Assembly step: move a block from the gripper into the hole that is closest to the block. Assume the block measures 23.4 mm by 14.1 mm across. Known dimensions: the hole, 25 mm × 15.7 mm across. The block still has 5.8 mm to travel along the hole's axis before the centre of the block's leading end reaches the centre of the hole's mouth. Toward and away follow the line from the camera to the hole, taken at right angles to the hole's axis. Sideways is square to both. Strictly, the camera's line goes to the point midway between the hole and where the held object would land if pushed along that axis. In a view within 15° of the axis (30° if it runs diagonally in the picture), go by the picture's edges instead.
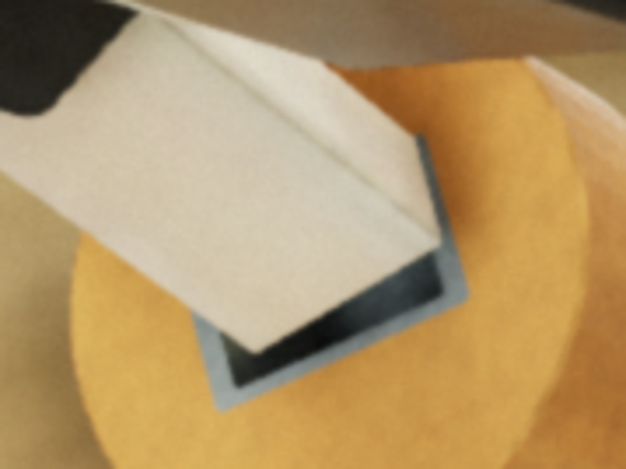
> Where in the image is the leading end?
[335, 247]
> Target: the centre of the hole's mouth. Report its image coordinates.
[320, 273]
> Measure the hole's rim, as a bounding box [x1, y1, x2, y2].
[198, 155, 445, 390]
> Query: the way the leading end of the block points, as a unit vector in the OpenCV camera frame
[0.53, 0.41, 0.75]
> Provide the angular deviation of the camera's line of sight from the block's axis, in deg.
45°
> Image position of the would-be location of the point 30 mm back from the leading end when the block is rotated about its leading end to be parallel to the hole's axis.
[184, 171]
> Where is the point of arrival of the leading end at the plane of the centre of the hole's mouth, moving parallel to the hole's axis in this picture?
[362, 261]
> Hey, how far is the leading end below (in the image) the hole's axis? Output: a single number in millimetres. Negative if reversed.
-3
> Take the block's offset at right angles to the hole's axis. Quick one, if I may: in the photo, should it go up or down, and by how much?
Down, 3 mm
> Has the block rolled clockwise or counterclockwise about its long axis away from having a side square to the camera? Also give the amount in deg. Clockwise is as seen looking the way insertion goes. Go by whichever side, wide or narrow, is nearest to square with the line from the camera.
Clockwise, 29°
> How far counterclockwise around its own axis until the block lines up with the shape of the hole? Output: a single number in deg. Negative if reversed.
-5
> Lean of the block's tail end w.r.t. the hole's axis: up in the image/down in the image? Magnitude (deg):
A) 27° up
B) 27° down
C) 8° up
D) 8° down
C
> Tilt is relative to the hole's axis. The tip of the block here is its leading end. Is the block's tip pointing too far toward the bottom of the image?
Yes
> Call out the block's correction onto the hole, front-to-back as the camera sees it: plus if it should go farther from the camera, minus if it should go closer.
+4 mm
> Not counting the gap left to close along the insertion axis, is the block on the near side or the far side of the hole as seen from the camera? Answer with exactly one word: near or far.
near
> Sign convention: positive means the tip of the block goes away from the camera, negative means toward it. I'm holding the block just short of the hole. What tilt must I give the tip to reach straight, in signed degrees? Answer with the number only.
12
